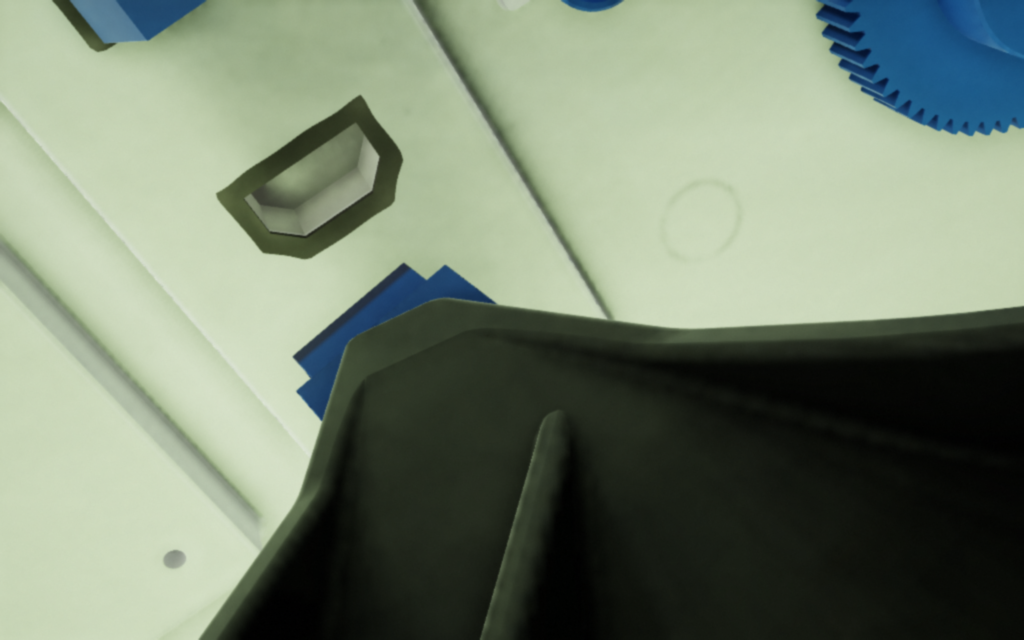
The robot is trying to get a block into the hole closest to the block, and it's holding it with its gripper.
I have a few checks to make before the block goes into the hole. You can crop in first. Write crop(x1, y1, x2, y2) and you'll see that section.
crop(80, 30, 510, 460)
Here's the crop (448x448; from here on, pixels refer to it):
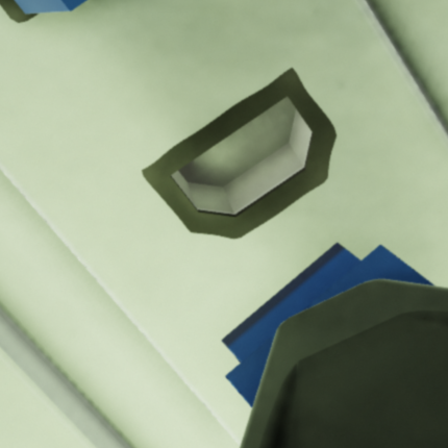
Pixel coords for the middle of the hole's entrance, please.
[249, 165]
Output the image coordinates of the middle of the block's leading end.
[299, 315]
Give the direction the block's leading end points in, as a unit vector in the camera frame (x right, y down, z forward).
[-0.46, -0.34, 0.82]
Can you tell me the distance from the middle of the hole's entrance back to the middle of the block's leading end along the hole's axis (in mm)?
31.8 mm
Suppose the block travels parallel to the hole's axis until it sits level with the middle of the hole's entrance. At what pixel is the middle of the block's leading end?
[251, 212]
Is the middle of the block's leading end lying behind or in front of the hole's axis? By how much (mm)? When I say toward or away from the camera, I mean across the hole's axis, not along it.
Behind, 6.2 mm
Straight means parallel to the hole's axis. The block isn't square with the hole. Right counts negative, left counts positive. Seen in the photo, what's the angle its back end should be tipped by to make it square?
10.6°
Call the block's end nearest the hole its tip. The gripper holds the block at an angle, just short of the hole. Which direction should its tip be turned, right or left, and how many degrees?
Right, 10.6 degrees
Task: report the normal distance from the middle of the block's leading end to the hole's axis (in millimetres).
6.7 mm
